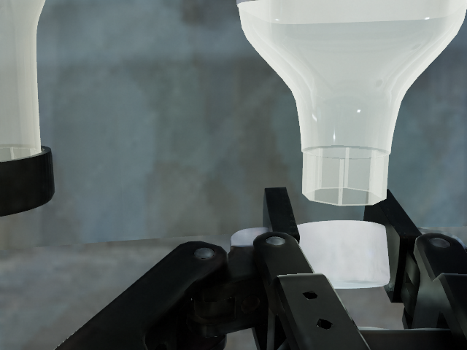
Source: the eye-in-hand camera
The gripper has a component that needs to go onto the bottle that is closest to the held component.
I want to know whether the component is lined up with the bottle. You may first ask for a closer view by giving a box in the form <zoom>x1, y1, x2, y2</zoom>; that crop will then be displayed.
<zoom>260, 150, 420, 310</zoom>
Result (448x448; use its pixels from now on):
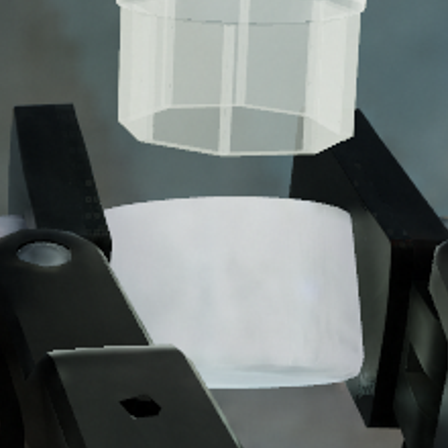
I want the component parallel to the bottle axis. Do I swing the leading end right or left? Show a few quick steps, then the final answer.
Leading end at (211, 224)
10 mm back along its center line: (215, 314)
If it were straight, that would be at (207, 309)
The difference has a component of 8.9 px right
At about 9.17 px/mm, that's 8.9 / 9.17 = 1.0 mm
Its tail end leans asin(1.0 / 10) = 6° that way, so its leading end points left
So: right
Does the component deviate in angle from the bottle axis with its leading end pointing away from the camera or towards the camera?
away
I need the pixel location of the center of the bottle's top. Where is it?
(232, 128)
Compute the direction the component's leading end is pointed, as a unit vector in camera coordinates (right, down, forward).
[0.01, -0.96, 0.29]
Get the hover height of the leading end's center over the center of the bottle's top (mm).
11.3 mm
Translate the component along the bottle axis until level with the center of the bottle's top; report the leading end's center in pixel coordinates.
(215, 125)
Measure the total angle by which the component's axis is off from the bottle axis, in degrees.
28 deg
